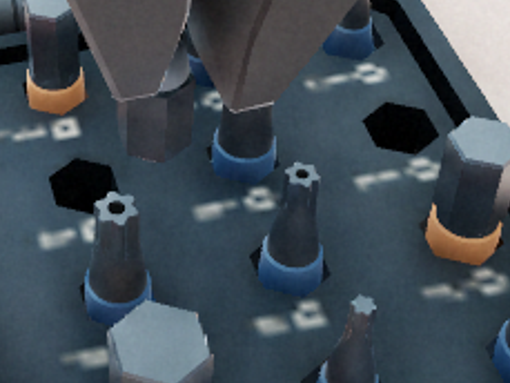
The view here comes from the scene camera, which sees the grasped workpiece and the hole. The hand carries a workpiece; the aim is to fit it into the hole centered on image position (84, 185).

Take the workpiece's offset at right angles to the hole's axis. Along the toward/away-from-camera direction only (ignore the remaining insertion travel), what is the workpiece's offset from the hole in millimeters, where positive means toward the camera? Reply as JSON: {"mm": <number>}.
{"mm": 7.5}

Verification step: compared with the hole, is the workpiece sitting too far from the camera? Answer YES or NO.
NO

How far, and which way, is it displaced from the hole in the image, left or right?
7.2 mm right

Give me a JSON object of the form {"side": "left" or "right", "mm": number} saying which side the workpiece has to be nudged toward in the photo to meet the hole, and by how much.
{"side": "left", "mm": 7.2}
